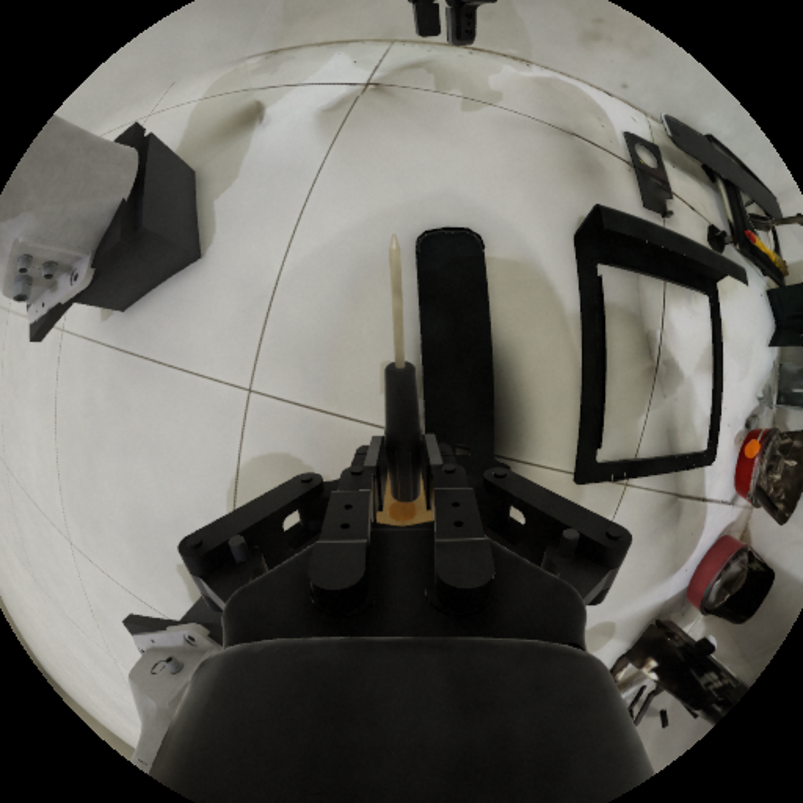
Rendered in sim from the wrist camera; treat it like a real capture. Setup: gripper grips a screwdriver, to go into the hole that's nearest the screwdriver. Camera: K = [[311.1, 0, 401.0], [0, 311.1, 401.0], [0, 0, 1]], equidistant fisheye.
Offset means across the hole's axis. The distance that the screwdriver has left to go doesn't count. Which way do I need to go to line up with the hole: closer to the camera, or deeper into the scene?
Deeper into the scene.
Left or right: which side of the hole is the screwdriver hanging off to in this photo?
right
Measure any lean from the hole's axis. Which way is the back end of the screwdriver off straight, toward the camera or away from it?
Toward the camera, by 8°.
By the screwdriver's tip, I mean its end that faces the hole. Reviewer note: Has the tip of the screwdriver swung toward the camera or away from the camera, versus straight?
The tip has swung 8° away from the camera.
